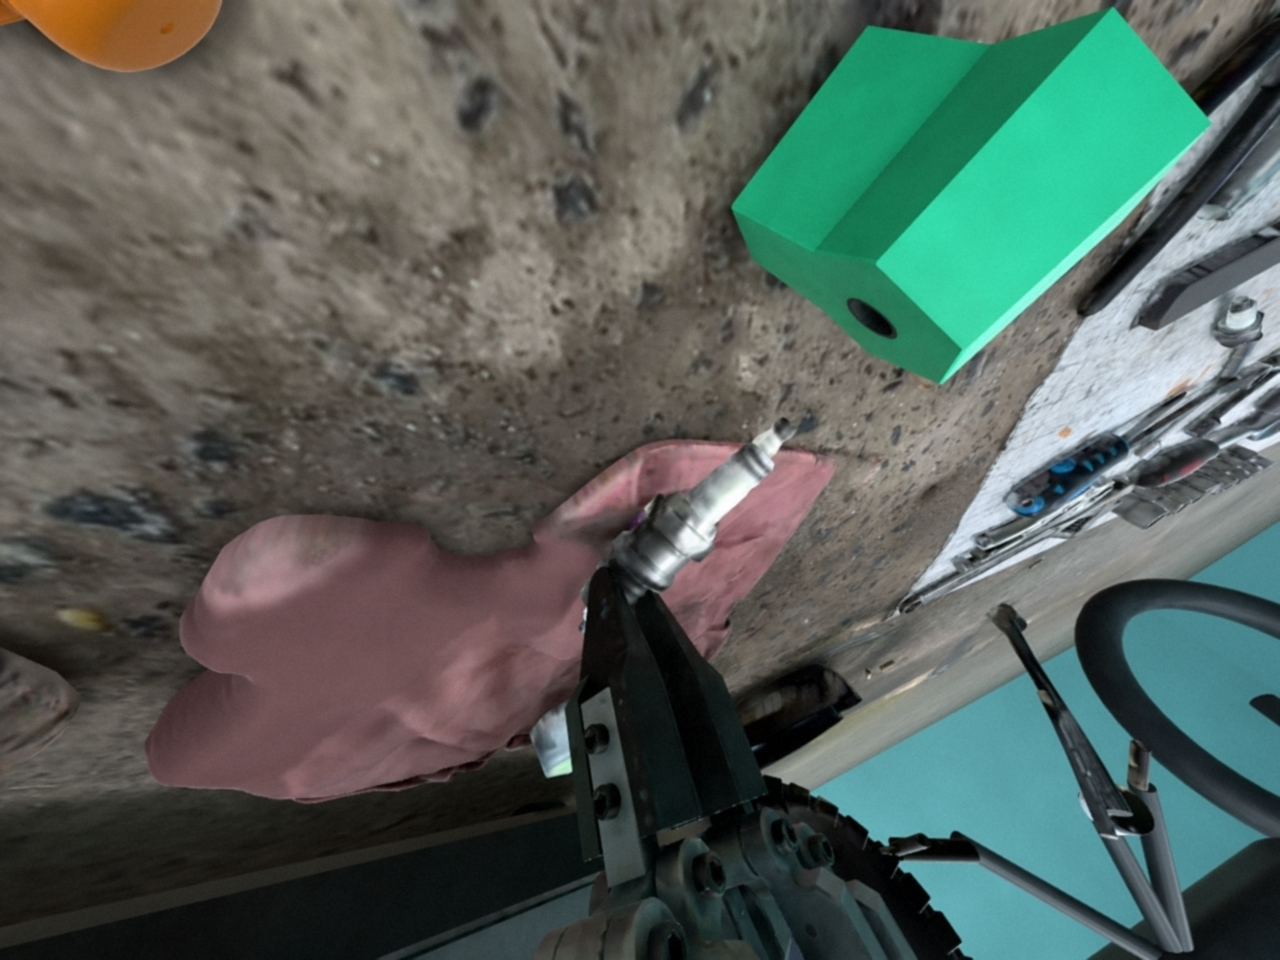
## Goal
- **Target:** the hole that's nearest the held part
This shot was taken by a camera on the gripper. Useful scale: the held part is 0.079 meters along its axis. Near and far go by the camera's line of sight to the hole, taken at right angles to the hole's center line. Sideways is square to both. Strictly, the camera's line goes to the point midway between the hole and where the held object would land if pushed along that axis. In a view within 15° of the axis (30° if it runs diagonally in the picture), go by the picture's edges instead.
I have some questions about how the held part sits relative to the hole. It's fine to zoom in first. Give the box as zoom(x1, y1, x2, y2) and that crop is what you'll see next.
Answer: zoom(640, 220, 980, 560)
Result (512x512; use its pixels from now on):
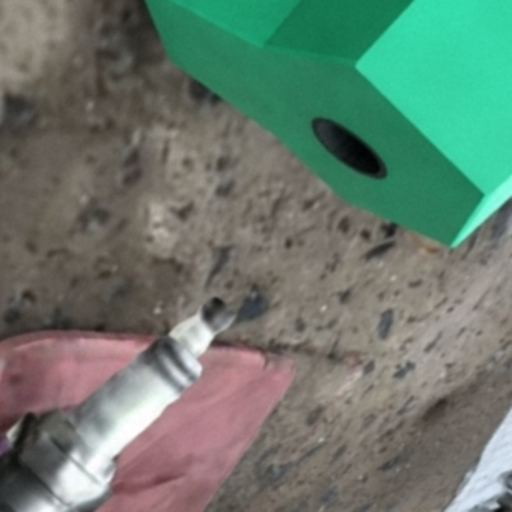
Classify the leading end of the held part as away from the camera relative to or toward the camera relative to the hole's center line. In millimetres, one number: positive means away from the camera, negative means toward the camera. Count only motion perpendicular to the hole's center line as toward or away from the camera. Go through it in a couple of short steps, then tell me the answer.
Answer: Leading end at [224, 306], hole at [348, 148]
Gap along the axis ≈ 33.4 mm
Pushed straight in, it lands at [376, 153]
Its miss has a component of 14.1 px toward the camera
Scale that way ≈ 2.26 px/mm
Offset = 14.1 / 2.26 = 6.2 mm
So: -6.2
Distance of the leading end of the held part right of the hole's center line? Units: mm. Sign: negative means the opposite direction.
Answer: 3.9
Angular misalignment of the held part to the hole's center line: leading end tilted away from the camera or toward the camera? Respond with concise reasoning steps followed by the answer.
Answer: Leading end at [224, 306]
50 mm back along its center line: [33, 495]
If it were straight, that would be at [44, 487]
The difference has a component of 17.8 px toward the camera
At about 1.89 px/mm, that's 17.8 / 1.89 = 9.4 mm
Its tail end leans asin(9.4 / 50) = 11° that way, so its leading end points away from the camera
So: away
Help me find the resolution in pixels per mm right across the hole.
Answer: 5.8
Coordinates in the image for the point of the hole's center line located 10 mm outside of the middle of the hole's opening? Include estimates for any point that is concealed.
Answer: [303, 195]
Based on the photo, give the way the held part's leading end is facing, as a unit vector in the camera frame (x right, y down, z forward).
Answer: [0.69, -0.71, -0.12]
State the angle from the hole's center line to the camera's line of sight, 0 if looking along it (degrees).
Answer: 72
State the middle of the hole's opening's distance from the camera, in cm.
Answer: 12.6 cm
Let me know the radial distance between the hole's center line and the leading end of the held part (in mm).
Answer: 7.3
